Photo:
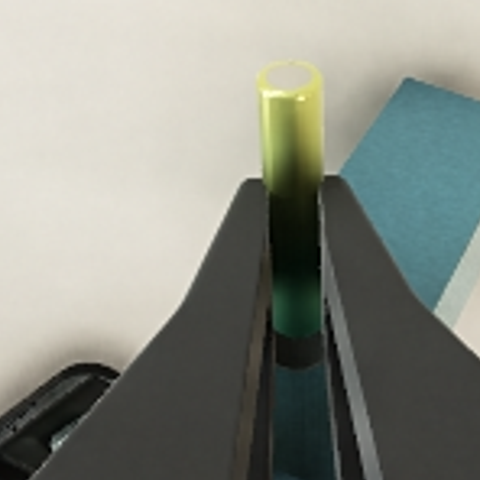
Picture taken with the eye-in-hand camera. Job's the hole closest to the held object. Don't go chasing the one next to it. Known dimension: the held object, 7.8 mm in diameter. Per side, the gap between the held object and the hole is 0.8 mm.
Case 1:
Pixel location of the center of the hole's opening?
[293, 343]
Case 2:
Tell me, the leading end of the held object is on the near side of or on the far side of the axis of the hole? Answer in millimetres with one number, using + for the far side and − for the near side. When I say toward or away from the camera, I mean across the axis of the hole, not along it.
2
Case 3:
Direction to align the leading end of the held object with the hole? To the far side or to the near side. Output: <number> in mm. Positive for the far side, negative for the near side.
-2
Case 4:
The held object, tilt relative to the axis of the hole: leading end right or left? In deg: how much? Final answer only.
Right, 7.9°
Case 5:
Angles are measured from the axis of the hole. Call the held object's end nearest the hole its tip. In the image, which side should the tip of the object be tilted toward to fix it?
Left
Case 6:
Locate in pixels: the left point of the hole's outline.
[261, 338]
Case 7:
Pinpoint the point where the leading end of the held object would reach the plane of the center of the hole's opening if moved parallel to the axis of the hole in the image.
[296, 332]
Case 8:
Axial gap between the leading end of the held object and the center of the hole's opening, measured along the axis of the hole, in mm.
2 mm
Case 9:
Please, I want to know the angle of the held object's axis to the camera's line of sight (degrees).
44.1°
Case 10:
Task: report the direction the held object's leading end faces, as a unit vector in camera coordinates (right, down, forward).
[0.03, 0.72, 0.70]
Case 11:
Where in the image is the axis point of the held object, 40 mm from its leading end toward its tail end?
[289, 86]
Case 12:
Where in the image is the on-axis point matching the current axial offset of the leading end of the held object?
[295, 335]
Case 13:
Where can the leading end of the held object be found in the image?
[298, 324]
